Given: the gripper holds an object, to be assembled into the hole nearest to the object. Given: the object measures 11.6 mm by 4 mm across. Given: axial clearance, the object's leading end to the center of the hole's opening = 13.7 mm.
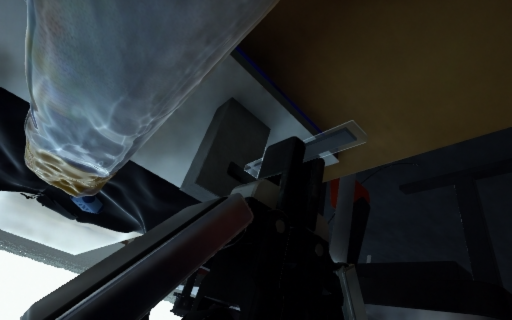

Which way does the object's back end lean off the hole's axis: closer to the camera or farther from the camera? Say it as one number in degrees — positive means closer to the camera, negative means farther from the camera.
1
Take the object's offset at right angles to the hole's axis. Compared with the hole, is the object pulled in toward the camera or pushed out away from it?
Pulled in
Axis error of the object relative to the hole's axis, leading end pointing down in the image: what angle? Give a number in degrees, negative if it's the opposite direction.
0
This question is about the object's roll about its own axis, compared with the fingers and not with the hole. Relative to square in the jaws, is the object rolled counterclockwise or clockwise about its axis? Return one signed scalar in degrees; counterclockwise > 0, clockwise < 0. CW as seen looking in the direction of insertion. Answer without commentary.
0
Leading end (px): (251, 172)
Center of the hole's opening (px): (238, 173)
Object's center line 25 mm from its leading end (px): (281, 160)
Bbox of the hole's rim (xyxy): [226, 160, 250, 186]
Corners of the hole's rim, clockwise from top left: (230, 160), (250, 174), (247, 186), (226, 173)
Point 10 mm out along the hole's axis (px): (249, 169)
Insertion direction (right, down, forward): [-0.65, 0.28, 0.70]
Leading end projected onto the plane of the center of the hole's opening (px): (237, 177)
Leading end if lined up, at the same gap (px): (252, 168)
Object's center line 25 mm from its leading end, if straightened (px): (282, 160)
